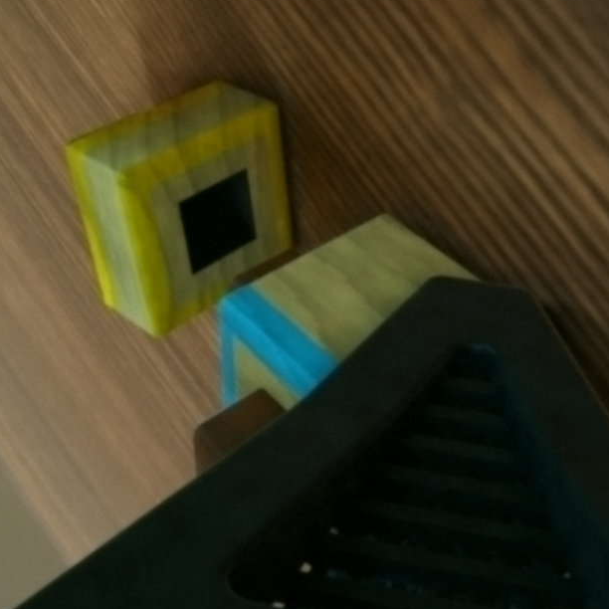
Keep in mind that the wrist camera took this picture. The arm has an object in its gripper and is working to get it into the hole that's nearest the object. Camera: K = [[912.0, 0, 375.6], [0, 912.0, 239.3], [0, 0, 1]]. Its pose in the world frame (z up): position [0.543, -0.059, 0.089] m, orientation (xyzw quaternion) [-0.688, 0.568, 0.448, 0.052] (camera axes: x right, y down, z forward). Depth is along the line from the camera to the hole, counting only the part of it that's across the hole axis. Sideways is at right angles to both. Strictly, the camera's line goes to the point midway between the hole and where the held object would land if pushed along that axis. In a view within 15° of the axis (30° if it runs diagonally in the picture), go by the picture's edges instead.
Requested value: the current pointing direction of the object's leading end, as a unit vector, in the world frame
[0.15, 0.99, -0.07]

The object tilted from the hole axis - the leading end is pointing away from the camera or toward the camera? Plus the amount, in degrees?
Toward, 4°

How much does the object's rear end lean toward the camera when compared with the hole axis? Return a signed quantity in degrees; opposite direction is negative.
-4

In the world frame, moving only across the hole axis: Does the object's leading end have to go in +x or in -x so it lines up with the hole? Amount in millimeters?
+x, 7.8 mm

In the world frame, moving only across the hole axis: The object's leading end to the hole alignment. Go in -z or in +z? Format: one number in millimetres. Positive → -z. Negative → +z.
1.9

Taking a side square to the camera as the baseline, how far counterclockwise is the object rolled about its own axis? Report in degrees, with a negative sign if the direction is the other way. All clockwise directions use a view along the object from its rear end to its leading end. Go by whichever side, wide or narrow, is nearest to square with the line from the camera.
-33

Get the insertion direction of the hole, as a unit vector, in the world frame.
[0.00, 1.00, 0.00]

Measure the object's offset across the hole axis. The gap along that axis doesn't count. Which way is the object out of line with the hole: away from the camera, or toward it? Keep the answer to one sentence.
It is out of line away from the camera.

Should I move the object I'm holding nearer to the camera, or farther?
I should move it nearer.

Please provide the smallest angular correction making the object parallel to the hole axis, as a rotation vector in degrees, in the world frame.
[4, 0, 9]
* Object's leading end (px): [258, 288]
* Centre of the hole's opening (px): [219, 221]
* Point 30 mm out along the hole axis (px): [351, 291]
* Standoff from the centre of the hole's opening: 10.3 mm
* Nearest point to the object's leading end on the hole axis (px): [261, 243]
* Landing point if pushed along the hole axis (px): [217, 265]
